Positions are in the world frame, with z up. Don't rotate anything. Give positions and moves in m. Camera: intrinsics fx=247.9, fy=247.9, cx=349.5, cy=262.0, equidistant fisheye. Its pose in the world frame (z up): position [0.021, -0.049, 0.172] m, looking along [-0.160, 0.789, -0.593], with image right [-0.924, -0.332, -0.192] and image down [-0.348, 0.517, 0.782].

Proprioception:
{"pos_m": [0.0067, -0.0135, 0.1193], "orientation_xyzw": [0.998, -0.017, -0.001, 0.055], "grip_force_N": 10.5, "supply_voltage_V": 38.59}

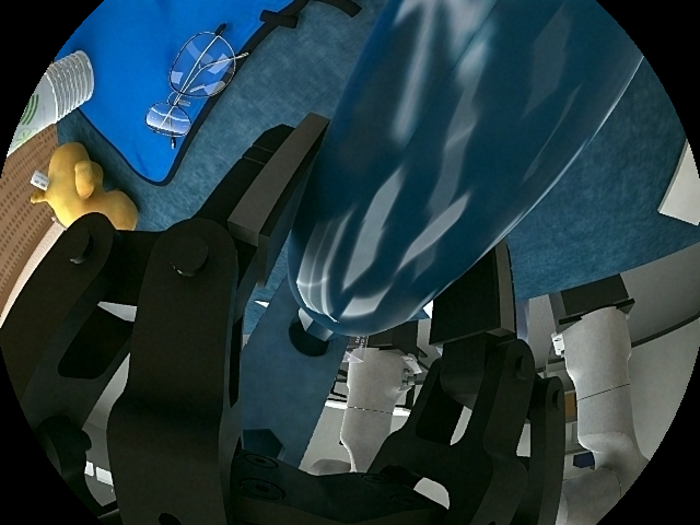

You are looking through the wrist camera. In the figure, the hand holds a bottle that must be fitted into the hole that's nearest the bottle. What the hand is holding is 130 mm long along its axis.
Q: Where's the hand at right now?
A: [0.0067, -0.0135, 0.1193]
